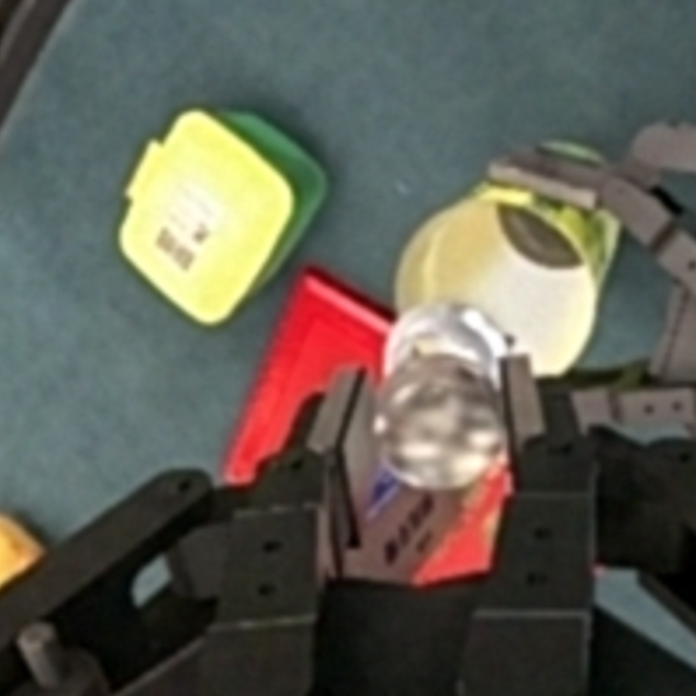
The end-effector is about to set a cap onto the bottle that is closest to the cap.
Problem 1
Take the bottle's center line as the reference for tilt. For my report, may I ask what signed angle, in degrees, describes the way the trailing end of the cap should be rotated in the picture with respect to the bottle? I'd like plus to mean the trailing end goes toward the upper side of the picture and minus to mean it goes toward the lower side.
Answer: +6°
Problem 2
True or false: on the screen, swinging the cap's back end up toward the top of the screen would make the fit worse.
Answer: False
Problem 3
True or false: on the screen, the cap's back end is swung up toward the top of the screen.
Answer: False
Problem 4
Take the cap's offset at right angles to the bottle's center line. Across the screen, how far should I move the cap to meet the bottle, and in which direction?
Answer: 4.9 mm to the left
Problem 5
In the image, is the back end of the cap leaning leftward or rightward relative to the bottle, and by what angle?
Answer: Rightward, 16°
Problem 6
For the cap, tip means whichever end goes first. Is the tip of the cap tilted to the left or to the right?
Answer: The tip is tilted to the left.
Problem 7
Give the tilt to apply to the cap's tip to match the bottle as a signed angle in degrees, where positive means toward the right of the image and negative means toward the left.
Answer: +16°
